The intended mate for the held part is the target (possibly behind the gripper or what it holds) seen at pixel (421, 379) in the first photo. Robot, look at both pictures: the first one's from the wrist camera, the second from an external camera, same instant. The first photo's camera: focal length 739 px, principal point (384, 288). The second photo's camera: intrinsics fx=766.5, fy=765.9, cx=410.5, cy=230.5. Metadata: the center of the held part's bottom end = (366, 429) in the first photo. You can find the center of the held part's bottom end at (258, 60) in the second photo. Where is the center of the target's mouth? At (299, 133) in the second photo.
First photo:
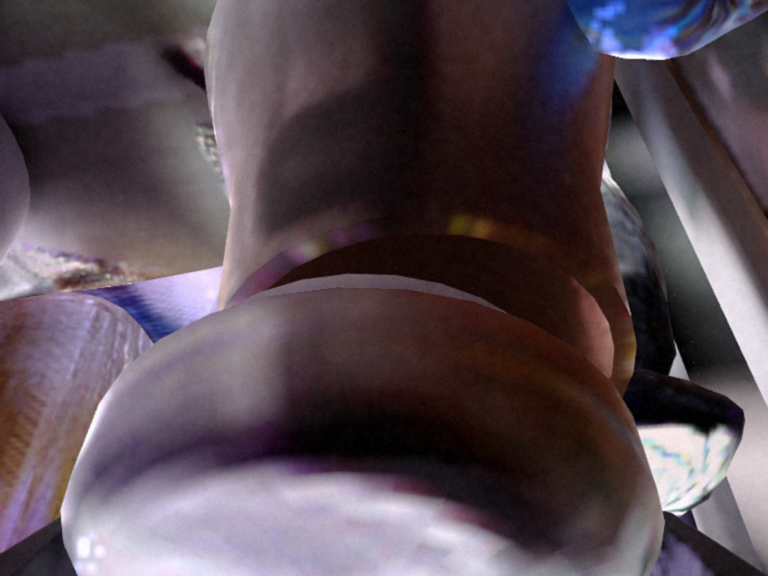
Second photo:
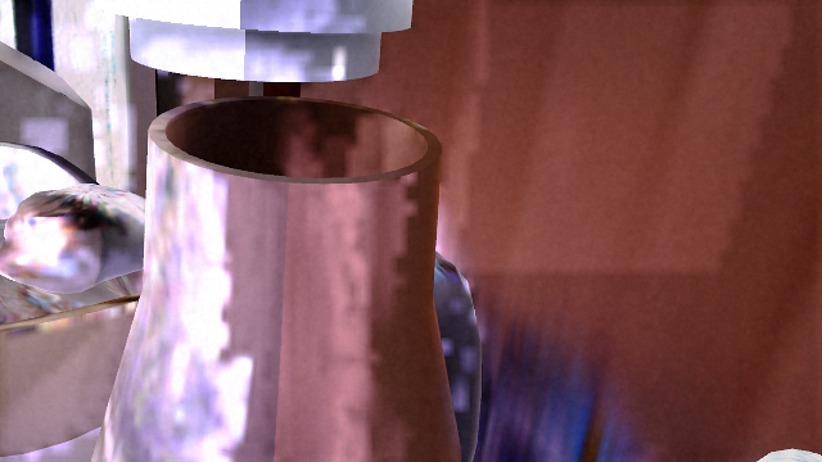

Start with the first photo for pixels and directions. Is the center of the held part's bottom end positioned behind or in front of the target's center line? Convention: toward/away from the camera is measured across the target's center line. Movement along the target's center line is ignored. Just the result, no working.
In front
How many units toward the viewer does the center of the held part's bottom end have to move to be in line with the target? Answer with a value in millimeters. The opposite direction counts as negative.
-9.2
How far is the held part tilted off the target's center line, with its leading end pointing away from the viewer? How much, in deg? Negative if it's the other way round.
4
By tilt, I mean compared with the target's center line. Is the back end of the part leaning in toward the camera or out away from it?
toward
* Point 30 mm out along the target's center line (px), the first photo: (428, 523)
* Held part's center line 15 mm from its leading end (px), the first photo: (365, 508)
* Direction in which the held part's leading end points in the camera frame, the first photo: [0.00, -0.64, 0.77]
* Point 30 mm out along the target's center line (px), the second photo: (305, 23)
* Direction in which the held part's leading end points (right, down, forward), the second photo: [-0.08, 0.94, 0.34]
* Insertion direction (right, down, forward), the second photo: [-0.11, 0.91, 0.40]
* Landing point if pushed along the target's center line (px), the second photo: (256, 124)
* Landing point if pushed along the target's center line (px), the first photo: (368, 347)
